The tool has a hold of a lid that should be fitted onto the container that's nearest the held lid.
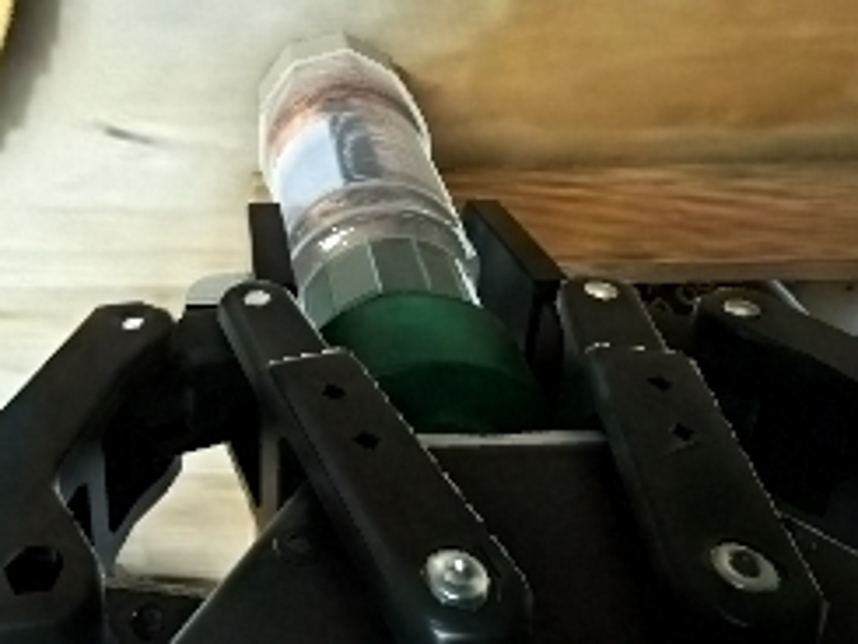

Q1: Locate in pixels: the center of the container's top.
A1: (399, 356)
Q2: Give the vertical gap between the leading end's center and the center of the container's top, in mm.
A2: 7 mm
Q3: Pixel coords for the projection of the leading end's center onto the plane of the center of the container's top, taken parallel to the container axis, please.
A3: (396, 347)
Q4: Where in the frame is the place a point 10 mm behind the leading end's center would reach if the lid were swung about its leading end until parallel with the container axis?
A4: (418, 424)
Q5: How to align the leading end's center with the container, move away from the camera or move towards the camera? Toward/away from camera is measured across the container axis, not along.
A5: away
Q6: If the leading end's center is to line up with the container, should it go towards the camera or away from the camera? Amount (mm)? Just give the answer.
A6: away, 2 mm
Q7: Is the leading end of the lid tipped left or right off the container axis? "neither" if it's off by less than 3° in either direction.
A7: neither
